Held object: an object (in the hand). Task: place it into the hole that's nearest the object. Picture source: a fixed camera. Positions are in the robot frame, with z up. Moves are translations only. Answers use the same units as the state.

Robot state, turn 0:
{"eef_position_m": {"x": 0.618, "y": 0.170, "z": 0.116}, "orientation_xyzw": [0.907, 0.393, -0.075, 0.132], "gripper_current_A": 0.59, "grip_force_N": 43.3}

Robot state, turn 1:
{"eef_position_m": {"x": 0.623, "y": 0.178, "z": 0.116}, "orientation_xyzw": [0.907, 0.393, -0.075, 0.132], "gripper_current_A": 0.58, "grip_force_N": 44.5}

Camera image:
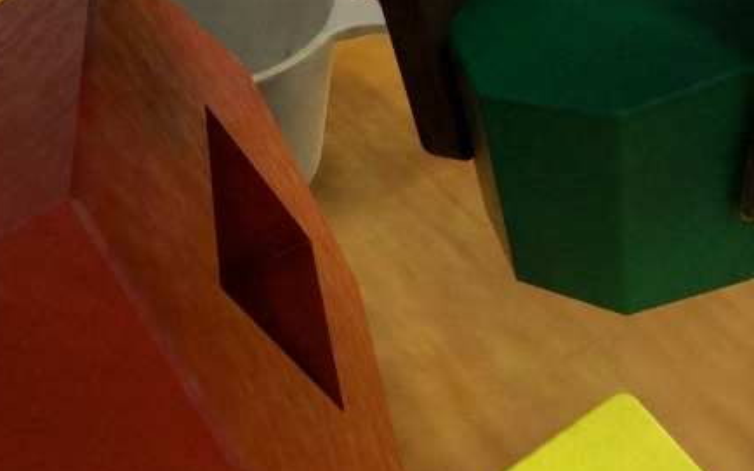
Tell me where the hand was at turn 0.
{"x": 0.618, "y": 0.170, "z": 0.116}
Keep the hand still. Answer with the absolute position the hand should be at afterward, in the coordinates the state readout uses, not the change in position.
{"x": 0.623, "y": 0.178, "z": 0.116}
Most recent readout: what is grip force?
44.5 N
